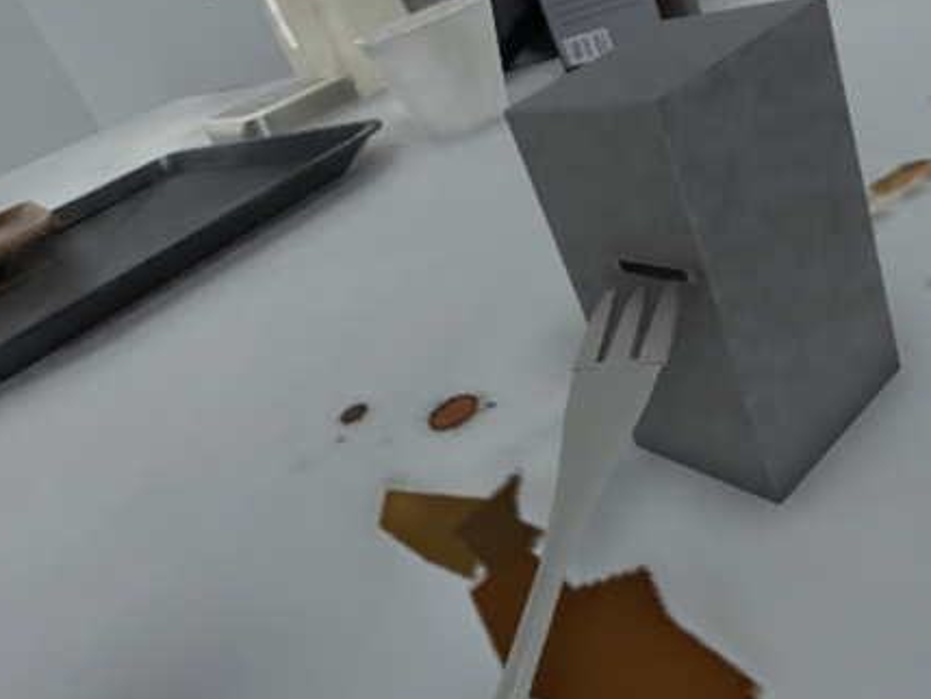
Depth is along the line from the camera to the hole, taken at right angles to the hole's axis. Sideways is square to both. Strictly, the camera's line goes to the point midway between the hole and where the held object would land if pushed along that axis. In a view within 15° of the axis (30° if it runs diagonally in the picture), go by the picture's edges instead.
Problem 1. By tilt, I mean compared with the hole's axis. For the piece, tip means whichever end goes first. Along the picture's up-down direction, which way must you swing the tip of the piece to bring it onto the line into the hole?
Downward
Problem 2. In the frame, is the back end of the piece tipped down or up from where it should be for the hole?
down
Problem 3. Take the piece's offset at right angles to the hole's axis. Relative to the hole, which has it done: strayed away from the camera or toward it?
toward
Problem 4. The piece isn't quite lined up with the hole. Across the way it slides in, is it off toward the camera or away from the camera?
toward
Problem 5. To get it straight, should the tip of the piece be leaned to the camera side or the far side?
Lean it 15° to the camera side.
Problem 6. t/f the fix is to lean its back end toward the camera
false
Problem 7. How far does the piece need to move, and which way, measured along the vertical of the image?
1.3 mm toward the top
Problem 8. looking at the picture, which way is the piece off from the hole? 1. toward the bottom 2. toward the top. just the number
1
